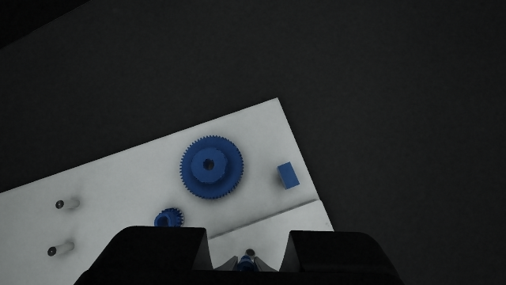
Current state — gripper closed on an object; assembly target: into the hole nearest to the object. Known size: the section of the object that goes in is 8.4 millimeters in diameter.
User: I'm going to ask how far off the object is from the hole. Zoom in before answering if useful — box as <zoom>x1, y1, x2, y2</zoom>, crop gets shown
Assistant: <zoom>200, 185, 300, 285</zoom>
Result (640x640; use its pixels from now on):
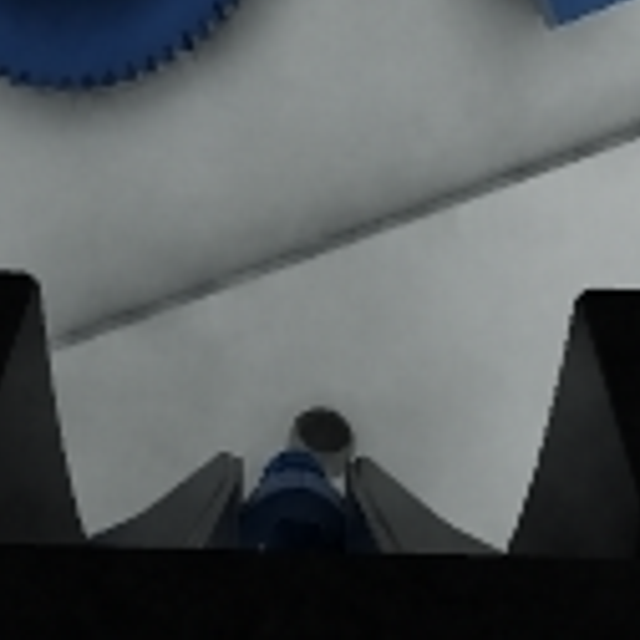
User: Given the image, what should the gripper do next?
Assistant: Swing the object's back end 4° left and 3° toward the bottom of the picture, pivoting on its leading end. Move the object 2 mm right. Then slide it straight in.
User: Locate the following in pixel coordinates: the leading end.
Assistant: (293, 485)
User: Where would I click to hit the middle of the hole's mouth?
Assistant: (320, 445)
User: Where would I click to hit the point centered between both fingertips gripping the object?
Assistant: (286, 490)
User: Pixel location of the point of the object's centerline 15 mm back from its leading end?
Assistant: (291, 518)
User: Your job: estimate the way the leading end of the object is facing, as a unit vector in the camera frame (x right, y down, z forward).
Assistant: [-0.02, 0.29, 0.96]
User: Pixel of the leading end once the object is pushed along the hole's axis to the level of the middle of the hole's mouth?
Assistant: (304, 447)
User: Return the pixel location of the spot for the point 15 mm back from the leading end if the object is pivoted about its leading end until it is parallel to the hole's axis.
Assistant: (282, 525)
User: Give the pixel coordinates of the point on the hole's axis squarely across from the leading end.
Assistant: (310, 484)
